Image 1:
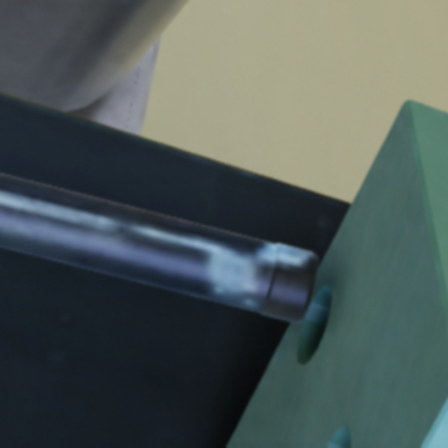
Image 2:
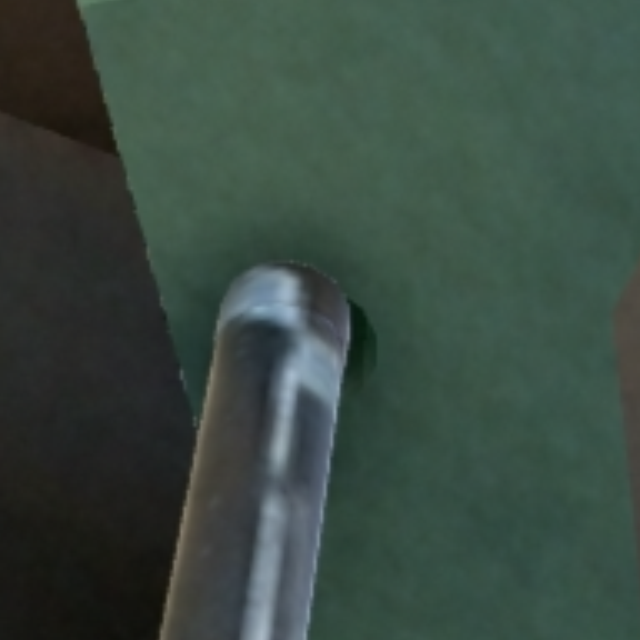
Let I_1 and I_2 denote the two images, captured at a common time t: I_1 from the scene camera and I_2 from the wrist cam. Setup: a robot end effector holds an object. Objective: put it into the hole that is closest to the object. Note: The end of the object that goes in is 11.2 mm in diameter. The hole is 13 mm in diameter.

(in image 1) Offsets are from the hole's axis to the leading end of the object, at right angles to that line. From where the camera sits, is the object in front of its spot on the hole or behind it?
in front
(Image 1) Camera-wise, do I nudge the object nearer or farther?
farther
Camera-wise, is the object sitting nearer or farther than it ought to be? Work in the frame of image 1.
nearer
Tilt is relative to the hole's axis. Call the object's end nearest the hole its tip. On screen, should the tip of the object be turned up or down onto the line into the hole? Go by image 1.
down
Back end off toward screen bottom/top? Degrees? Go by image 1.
Toward screen bottom, 4°
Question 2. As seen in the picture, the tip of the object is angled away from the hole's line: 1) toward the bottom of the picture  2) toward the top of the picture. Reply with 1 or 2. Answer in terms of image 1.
2
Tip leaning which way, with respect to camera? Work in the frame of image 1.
Toward the camera.
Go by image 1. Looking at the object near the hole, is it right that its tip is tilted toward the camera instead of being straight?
Yes
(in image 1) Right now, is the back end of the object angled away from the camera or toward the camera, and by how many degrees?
Away from the camera, 7 degrees
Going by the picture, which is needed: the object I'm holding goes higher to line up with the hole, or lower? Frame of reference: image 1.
lower
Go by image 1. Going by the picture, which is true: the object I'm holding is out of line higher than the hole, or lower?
higher
